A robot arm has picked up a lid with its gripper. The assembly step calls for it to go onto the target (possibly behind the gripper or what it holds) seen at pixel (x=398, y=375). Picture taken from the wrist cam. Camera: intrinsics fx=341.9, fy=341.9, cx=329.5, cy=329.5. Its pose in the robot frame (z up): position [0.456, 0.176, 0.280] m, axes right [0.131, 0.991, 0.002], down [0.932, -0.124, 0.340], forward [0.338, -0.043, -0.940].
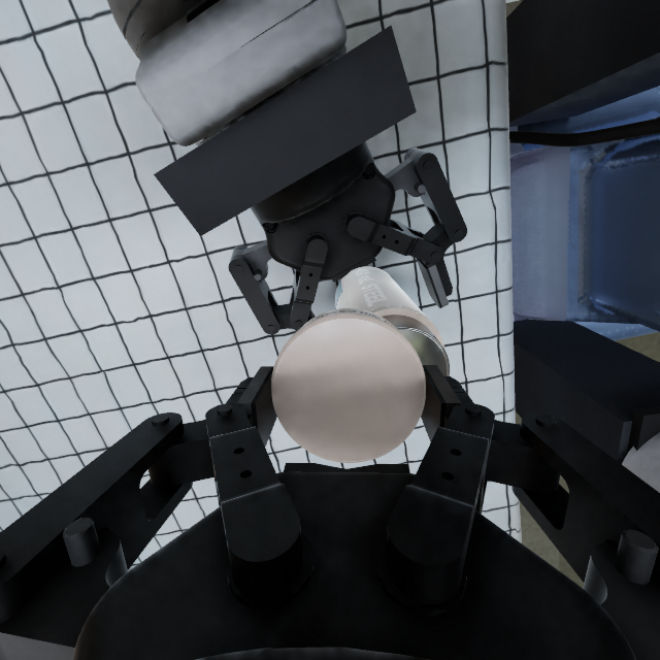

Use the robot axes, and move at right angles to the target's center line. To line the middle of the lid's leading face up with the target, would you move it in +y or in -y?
+y
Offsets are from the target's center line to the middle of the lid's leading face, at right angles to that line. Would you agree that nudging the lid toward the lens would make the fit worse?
Yes
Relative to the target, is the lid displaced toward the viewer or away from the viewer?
Toward the viewer
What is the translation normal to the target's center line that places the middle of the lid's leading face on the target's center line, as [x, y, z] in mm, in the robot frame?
[12.6, 26.3, 0.0]
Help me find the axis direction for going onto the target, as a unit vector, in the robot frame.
[0.00, 0.00, -1.00]
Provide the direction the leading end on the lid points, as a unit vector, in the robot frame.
[0.21, 0.04, -0.98]
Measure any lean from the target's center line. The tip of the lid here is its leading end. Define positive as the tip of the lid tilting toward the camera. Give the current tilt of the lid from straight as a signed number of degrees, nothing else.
-12
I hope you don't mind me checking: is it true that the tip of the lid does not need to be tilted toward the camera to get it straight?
No
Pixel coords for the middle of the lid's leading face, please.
(348, 373)
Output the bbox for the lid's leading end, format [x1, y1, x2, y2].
[283, 308, 414, 435]
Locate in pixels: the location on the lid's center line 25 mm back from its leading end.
(347, 389)
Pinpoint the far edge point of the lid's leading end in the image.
(364, 434)
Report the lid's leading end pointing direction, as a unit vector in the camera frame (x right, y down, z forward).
[0.06, -0.14, 0.99]
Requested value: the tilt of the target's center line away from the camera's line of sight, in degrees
30°
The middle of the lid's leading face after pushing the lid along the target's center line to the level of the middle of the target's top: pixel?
(346, 359)
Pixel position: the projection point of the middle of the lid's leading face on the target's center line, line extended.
(404, 390)
